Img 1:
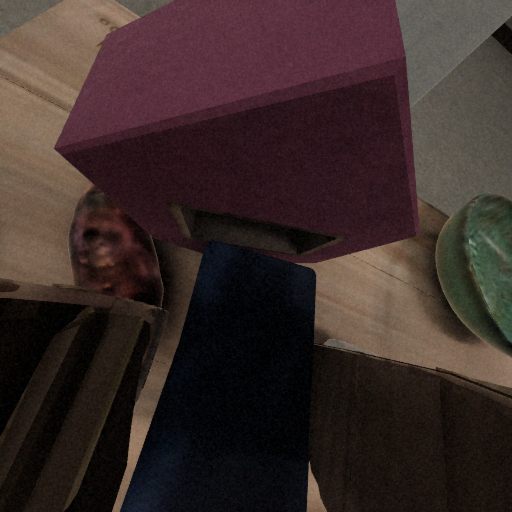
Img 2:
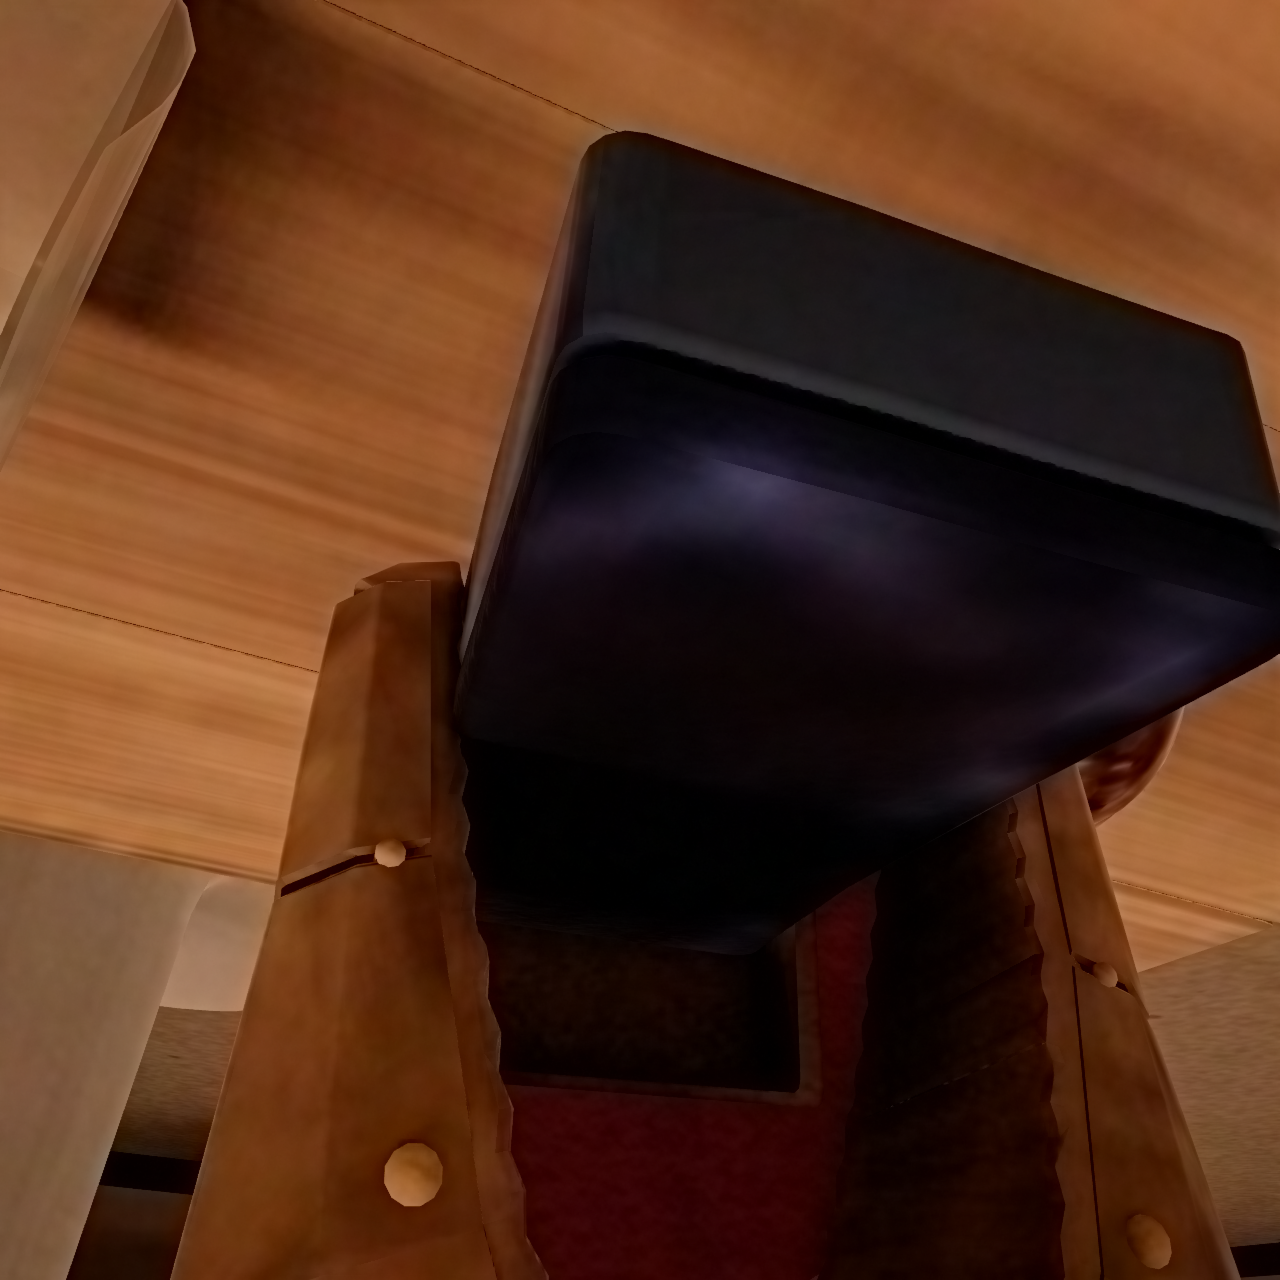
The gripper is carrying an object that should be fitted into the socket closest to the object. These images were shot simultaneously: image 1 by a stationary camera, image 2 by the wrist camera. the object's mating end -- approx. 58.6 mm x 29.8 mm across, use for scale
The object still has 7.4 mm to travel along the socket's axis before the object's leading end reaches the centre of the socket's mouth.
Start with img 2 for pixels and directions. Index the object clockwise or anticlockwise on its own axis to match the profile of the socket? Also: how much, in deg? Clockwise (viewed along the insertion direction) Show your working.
Across its leading end, its midline runs from (420, 823) to (745, 873)
Matched to the socket, that would run from (420, 824) to (745, 872)
So it's rolled about 0°
Answer: 0°

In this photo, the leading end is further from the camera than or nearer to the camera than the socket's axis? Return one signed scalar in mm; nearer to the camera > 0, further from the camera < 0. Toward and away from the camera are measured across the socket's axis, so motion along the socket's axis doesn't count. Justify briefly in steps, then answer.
Img 2: leading end at (588, 849), socket at (613, 972)
Img 1: leading end at (258, 261), socket at (256, 237)
Let g be the gap along the axis, d the offset away from img 2's camera, and s the offset to the right in img 2
s ≈ -10.7 mm
In img 2 it looks 16.3 mm out along the axis: 0.32 g + 0.95 d + 0.08 s = 16.3
In img 1 it looks 13.4 mm out along the axis: 0.94 g + 0.3 d - 0.16 s = 13.4
Solving: g = 7.5 mm, d = 15.5 mm
Answer: -15.5

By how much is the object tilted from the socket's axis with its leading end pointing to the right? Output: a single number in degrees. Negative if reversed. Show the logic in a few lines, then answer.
Leading end at (588, 849)
50 mm back along its center line: (677, 740)
If it were straight, that would be at (630, 701)
The difference has a component of 57.7 px to the right
At about 7.64 px/mm, that's 57.7 / 7.64 = 7.6 mm
Its back end leans asin(7.6 / 50) = 9° that way, so its leading end points to the left
Answer: -9

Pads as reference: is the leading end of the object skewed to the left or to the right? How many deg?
0°

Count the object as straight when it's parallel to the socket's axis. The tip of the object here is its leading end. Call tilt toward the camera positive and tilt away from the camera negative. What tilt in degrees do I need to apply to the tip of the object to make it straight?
+3°

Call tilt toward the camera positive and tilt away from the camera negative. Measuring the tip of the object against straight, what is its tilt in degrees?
-3°
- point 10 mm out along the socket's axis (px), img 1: (255, 258)
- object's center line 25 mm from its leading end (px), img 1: (249, 306)
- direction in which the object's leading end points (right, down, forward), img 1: [0.19, -0.92, 0.35]
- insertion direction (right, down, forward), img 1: [0.09, -0.97, 0.23]
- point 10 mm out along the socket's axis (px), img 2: (621, 953)
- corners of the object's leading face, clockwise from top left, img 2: (433, 741), (747, 793), (743, 958), (405, 913)
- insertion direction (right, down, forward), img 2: [-0.15, 0.54, 0.83]
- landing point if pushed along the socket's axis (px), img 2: (583, 866)
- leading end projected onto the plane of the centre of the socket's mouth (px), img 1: (259, 249)

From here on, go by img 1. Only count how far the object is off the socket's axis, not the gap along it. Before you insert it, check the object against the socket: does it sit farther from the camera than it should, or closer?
Farther

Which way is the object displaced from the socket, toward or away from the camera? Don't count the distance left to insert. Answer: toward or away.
away
